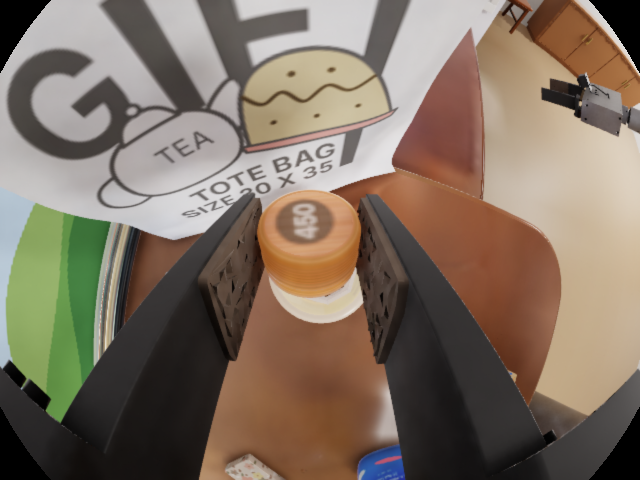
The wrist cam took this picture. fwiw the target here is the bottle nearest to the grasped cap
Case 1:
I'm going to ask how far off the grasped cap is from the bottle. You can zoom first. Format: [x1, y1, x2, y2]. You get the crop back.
[200, 140, 380, 320]
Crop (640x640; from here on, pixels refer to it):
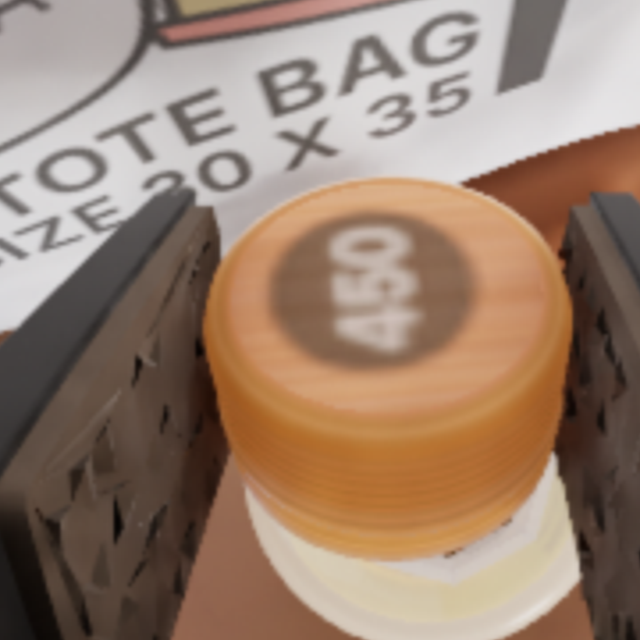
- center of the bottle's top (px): [440, 464]
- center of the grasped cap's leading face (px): [392, 416]
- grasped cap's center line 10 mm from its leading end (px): [389, 352]
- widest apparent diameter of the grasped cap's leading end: 322 px
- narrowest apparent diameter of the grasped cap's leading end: 265 px
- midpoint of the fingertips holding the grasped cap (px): [392, 322]
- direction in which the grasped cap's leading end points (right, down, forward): [0.00, 0.63, 0.78]
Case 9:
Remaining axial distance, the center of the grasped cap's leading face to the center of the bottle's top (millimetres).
Unclear from nearly end-on: roughly 4 to 15 mm. A side view would help.
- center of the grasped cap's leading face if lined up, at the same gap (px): [443, 465]
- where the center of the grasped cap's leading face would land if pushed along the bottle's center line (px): [395, 421]
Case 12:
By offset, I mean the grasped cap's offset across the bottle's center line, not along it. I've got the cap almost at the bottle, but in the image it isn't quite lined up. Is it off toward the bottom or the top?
top
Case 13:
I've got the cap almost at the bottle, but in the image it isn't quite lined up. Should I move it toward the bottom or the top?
bottom
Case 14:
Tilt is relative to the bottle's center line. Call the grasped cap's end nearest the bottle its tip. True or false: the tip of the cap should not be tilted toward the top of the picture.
False
